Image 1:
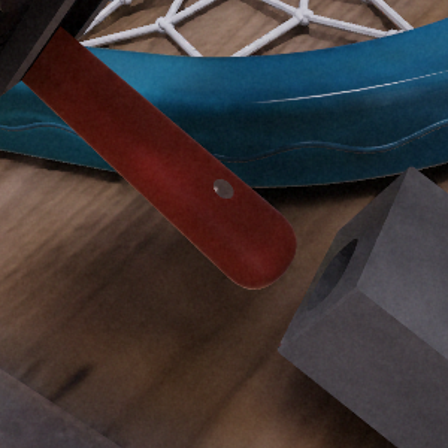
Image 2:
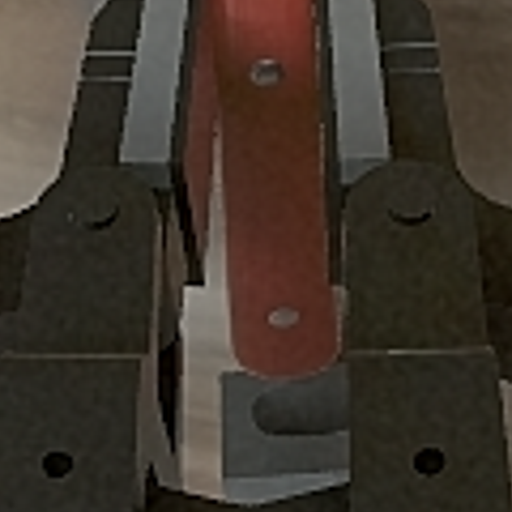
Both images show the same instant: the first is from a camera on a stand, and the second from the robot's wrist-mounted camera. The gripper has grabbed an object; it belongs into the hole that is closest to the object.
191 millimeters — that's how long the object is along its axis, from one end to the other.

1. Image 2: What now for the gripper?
Swing the object's tail end 5° further from the camera, pivoting on its leading end. Shift the object 2.6 mm to the right and 4.4 mm nearer to the camera. Then guide it straight in.
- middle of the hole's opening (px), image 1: x=332, y=274
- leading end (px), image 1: x=284, y=271
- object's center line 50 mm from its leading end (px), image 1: x=84, y=88
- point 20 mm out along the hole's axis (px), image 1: x=245, y=205
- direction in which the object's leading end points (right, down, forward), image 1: [0.74, 0.68, -0.02]
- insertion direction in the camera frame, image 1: [0.78, 0.62, -0.06]
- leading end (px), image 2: x=287, y=365
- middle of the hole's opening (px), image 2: x=308, y=409
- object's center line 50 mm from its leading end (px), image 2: x=271, y=146
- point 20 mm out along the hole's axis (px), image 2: x=300, y=329
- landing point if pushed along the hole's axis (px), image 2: x=290, y=391
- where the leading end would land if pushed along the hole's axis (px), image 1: x=314, y=294

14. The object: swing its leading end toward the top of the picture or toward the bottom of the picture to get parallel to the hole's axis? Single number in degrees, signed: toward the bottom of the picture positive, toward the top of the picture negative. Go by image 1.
-4

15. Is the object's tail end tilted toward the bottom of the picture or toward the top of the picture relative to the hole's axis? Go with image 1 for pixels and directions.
up
